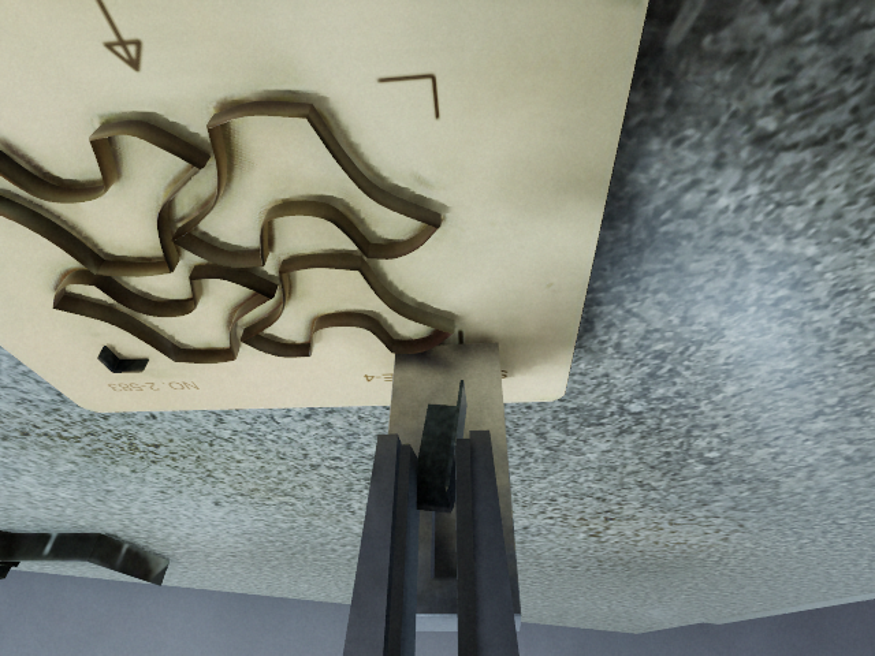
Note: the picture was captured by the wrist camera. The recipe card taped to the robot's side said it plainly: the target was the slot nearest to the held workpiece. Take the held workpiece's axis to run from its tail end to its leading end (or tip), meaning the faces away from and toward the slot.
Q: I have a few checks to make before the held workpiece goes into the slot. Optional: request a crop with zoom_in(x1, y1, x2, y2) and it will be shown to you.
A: zoom_in(290, 330, 560, 600)
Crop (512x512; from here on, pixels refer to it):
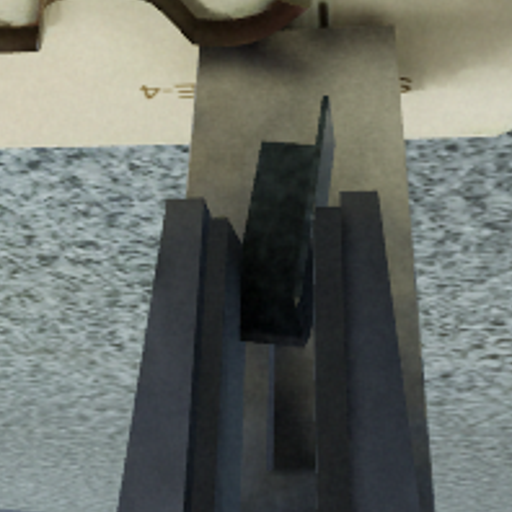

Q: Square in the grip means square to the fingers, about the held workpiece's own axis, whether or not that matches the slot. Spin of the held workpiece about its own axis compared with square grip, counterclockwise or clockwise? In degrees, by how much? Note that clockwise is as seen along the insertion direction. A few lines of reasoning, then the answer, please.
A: Across its leading end, its midline runs from (245, 235) to (324, 242)
Square in the fingers, that would run from (244, 240) to (324, 237)
So it's rolled about 8° clockwise
So: 8° clockwise

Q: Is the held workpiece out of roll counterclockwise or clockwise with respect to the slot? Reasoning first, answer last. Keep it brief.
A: Across its leading end, its midline runs from (245, 235) to (324, 242)
Matched to the slot, that would run from (244, 240) to (324, 237)
So it's rolled about 8° clockwise
So: clockwise

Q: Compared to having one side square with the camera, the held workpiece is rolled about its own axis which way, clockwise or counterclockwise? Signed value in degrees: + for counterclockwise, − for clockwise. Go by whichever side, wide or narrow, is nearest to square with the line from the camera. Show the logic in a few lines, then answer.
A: Across its leading end, its midline runs from (245, 235) to (324, 242)
Square to the camera, that would run from (245, 249) to (323, 228)
So it's rolled about 22° clockwise
So: -22

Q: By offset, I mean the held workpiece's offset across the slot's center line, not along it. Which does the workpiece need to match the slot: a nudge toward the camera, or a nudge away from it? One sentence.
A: It needs a nudge toward the camera.

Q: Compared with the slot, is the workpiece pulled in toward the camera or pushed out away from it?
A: Pushed out

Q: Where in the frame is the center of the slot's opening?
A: (313, 359)

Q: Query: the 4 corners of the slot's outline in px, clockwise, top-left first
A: (270, 265), (355, 262), (363, 469), (266, 470)

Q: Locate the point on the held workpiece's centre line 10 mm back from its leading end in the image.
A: (274, 198)

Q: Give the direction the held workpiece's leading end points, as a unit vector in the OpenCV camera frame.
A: [0.11, 0.64, 0.76]

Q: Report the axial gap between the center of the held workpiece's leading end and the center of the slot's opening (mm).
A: 31.6

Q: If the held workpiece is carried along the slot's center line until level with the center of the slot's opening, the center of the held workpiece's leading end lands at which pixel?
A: (308, 333)
